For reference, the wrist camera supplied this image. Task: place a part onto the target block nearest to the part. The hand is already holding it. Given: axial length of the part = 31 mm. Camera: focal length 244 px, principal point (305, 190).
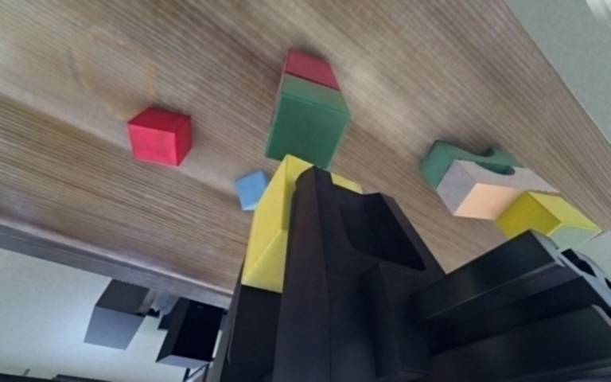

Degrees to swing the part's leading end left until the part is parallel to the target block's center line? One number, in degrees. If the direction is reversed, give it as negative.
0
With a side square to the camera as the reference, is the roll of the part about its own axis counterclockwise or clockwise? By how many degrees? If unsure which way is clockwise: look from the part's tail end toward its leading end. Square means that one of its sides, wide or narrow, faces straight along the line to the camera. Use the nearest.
29° clockwise
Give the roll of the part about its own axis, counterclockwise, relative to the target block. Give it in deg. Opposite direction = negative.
-11
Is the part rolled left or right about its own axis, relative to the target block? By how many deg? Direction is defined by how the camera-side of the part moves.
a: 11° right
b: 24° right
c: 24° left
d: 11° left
a
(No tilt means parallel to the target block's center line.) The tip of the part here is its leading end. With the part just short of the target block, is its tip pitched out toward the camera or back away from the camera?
Out toward the camera
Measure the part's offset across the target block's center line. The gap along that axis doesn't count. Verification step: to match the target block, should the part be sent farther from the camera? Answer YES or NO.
NO
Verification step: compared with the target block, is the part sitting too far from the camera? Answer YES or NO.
YES
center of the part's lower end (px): (305, 196)
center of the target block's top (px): (305, 138)
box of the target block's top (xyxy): [263, 91, 352, 174]
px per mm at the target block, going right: 2.4
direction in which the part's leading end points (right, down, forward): [-0.01, -0.68, 0.73]
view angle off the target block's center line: 27°
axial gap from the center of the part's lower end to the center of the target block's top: 23.9 mm
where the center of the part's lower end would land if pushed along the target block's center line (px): (304, 162)
